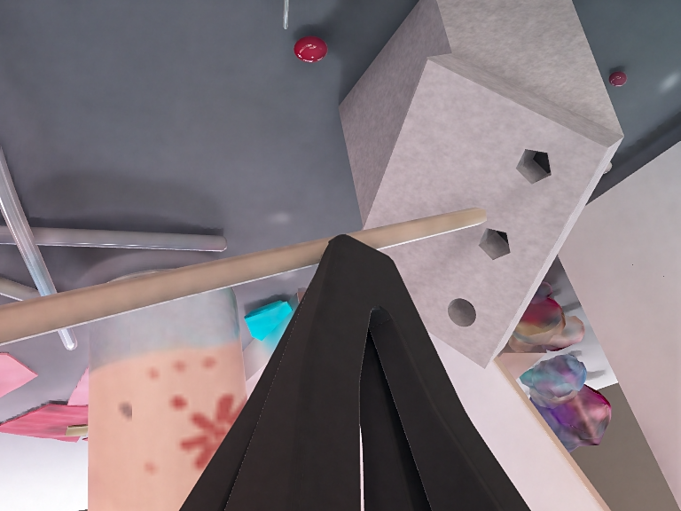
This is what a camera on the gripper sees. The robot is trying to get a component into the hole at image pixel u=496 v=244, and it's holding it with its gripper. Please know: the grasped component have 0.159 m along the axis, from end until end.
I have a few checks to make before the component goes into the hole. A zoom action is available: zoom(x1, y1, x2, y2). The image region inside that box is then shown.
zoom(430, 140, 600, 310)
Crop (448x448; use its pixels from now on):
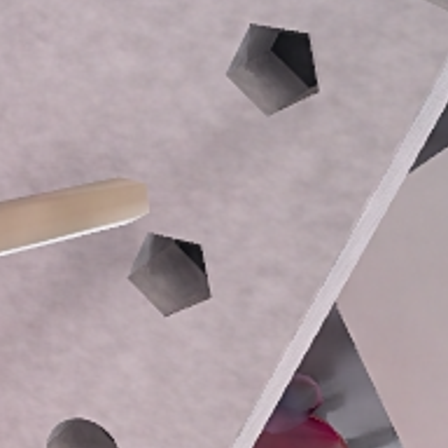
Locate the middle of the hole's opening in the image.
(174, 276)
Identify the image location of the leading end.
(138, 199)
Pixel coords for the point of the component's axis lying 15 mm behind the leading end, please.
(64, 216)
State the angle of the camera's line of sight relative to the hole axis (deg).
27
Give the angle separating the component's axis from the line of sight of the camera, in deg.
27
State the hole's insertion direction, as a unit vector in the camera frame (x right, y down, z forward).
[0.55, -0.30, 0.78]
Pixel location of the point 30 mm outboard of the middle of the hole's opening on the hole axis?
(53, 370)
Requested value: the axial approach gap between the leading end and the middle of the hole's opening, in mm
8.7
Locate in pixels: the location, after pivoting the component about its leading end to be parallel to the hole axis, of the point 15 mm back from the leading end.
(76, 240)
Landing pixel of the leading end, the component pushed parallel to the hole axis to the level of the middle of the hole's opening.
(170, 178)
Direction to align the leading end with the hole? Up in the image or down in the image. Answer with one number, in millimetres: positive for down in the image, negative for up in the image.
10.4
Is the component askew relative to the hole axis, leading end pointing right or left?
right
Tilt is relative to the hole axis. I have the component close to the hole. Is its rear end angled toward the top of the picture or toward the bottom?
Top
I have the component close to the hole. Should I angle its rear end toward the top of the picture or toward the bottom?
Bottom
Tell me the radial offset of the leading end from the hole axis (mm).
10.4
